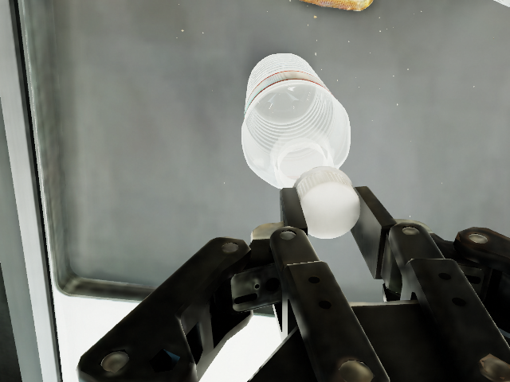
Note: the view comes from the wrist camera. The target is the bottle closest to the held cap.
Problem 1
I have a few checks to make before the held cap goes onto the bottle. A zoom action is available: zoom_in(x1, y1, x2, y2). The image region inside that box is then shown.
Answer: zoom_in(230, 90, 380, 240)
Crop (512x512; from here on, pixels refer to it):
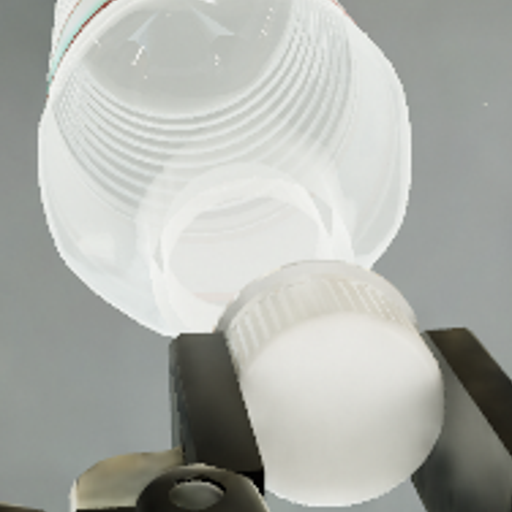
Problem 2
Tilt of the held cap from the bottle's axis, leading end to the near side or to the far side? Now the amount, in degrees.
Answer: 1° to the far side
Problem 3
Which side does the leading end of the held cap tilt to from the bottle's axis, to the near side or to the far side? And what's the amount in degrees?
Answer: 1° to the far side
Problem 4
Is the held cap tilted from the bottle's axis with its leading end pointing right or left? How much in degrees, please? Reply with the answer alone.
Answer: 4° left
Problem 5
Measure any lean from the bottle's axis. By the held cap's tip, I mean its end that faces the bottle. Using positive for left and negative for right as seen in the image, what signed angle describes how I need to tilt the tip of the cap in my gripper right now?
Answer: -4°
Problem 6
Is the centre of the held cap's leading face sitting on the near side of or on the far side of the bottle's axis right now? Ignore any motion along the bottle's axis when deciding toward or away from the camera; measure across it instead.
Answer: Far side
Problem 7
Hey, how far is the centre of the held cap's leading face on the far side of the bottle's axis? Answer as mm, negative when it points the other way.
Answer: 9.3
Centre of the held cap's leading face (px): (312, 358)
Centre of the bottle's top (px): (250, 275)
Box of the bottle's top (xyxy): [164, 195, 335, 351]
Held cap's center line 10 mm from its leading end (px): (328, 392)
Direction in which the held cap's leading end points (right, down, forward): [-0.04, -0.40, 0.91]
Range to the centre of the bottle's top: 17.8 cm
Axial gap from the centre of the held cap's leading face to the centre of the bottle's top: 9.3 mm
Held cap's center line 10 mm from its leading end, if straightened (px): (323, 395)
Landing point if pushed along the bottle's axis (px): (302, 327)
